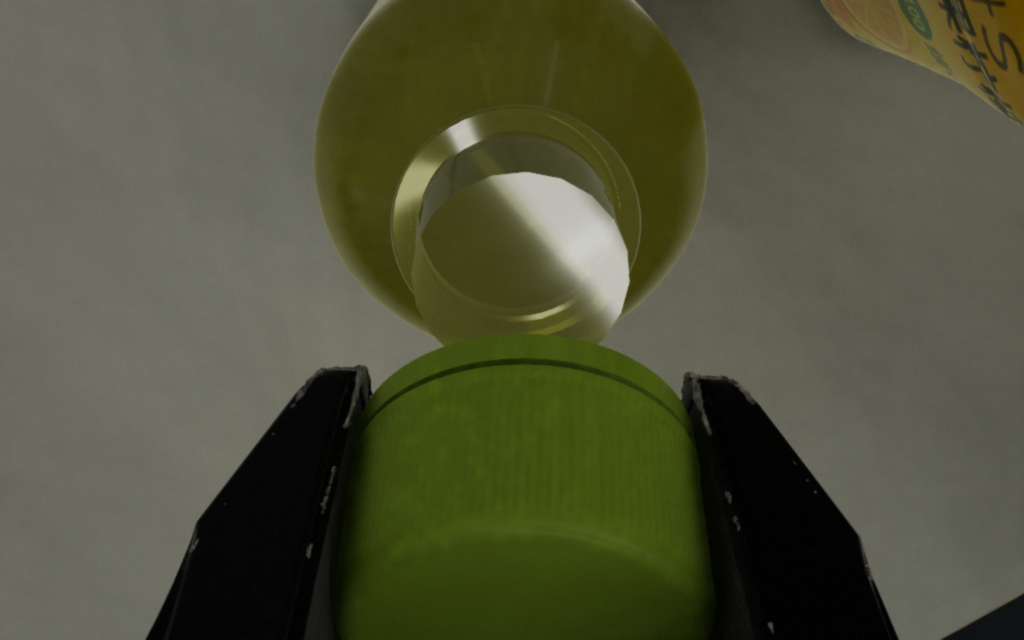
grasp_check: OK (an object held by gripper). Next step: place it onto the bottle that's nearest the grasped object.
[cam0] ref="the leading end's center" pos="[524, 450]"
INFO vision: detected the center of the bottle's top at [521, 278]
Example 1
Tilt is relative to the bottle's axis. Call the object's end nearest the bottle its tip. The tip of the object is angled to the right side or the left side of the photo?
It is angled to the right side.
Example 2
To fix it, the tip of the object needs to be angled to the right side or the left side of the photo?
It needs to be angled to the left side.
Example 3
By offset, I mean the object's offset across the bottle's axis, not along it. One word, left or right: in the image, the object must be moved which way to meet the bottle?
right
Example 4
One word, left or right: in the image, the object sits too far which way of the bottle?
left
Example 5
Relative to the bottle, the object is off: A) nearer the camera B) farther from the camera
B
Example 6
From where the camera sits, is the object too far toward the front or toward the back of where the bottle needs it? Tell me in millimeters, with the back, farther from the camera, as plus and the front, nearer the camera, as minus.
+4.6 mm
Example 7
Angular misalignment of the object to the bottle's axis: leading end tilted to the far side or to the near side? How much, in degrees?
Near side, 19 degrees
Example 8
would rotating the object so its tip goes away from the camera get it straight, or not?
yes
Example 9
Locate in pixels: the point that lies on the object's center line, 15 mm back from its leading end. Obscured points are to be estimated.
[523, 601]
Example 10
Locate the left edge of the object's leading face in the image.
[358, 454]
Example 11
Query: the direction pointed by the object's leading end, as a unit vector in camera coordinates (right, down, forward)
[0.01, -0.69, 0.73]
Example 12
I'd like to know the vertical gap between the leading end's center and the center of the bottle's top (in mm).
29.1 mm
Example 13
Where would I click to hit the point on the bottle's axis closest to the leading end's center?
[530, 404]
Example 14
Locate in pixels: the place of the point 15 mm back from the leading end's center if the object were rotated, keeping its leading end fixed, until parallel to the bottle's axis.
[531, 555]
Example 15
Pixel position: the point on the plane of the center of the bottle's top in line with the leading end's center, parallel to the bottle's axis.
[516, 316]
